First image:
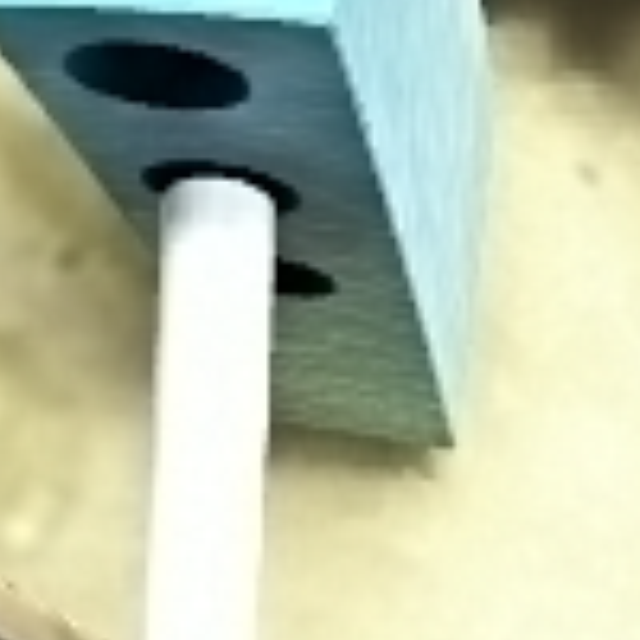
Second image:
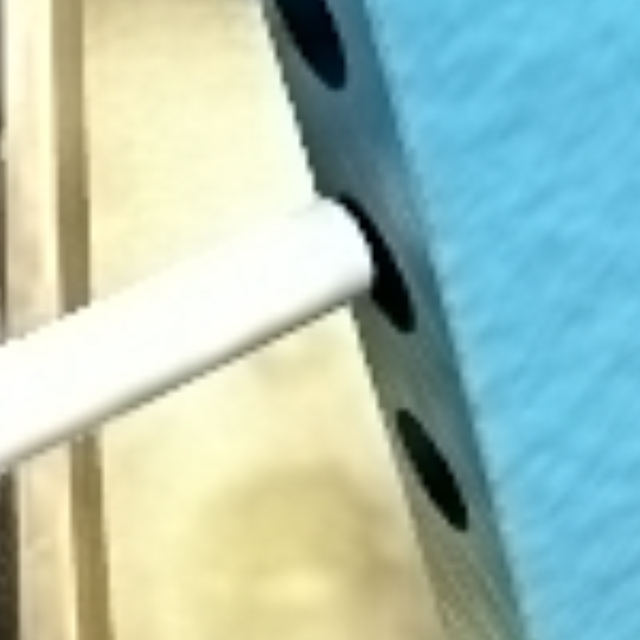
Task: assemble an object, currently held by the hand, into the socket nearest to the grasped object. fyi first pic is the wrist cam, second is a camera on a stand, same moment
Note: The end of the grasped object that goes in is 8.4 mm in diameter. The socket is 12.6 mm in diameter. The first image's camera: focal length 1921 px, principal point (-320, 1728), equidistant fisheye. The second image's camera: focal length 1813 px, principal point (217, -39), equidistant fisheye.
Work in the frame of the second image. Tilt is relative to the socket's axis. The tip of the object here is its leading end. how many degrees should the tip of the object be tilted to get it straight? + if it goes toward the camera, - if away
+7°
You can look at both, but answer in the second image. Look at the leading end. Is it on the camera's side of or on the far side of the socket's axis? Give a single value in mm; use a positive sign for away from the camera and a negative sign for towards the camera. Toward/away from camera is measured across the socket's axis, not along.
-3
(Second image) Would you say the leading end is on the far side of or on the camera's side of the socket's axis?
camera's side
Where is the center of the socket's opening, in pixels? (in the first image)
(220, 188)
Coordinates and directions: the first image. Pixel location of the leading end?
(218, 196)
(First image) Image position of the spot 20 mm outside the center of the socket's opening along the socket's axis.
(192, 415)
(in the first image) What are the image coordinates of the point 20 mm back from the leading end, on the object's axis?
(208, 426)
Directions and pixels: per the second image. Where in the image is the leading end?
(347, 244)
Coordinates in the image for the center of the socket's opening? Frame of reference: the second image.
(374, 264)
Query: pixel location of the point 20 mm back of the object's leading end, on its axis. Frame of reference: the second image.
(121, 353)
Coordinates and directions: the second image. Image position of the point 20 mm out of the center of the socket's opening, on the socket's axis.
(150, 375)
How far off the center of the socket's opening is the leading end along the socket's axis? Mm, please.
2 mm
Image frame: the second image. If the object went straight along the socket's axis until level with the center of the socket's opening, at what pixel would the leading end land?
(368, 234)
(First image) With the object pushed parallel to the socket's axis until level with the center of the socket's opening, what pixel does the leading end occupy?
(221, 175)
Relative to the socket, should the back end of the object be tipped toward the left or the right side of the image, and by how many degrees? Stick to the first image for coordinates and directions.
Toward the left side, 4 degrees
